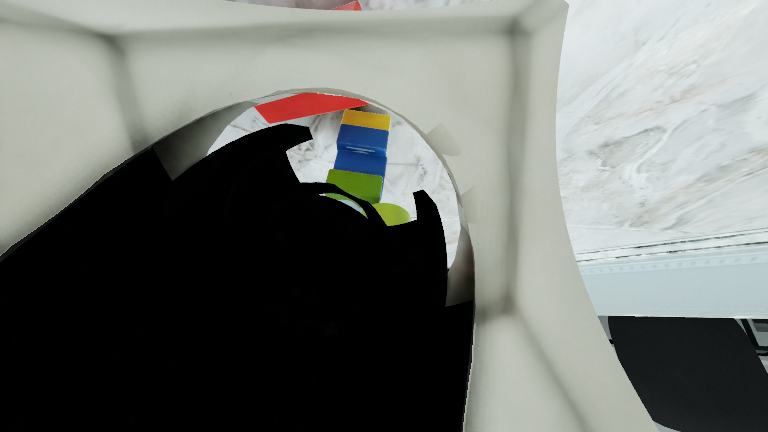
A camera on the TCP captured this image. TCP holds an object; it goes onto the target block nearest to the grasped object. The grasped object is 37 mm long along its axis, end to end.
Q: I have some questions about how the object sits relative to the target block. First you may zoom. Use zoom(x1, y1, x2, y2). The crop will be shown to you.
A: zoom(280, 70, 520, 310)
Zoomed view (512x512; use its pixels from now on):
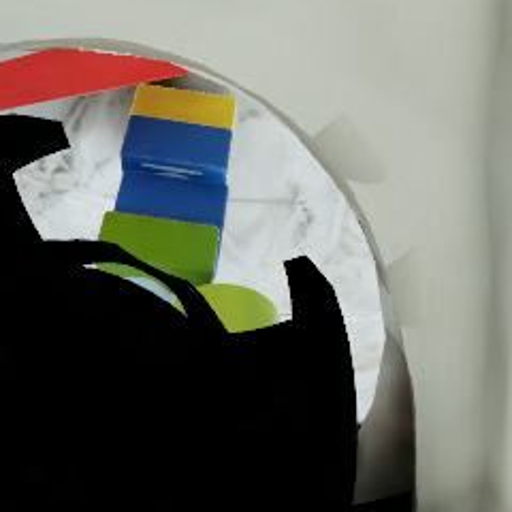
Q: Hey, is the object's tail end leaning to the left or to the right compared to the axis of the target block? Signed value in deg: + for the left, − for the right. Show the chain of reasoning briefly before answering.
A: Leading end at (224, 320)
10 mm back along its center line: (222, 352)
If it were straight, that would be at (219, 357)
The difference has a component of 2.0 px to the right
At about 4.13 px/mm, that's 2.0 / 4.13 = 0.5 mm
Its tail end leans asin(0.5 / 10) = 3° that way, so its leading end points to the left
So: -3
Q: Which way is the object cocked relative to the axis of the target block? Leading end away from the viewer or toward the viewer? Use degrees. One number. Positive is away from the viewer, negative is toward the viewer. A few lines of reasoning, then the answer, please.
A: Leading end at (224, 320)
10 mm back along its center line: (222, 352)
If it were straight, that would be at (219, 357)
The difference has a component of 3.9 px toward the viewer
At about 1.57 px/mm, that's 3.9 / 1.57 = 2.5 mm
Its tail end leans asin(2.5 / 10) = 14° that way, so its leading end points away from the viewer
So: 14
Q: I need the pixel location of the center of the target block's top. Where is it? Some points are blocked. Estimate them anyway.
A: (154, 293)
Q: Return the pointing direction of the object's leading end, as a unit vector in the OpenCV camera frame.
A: [0.03, -0.76, 0.65]
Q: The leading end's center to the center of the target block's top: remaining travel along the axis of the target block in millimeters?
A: 5.4 mm
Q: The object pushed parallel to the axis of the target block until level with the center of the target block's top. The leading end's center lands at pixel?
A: (226, 301)
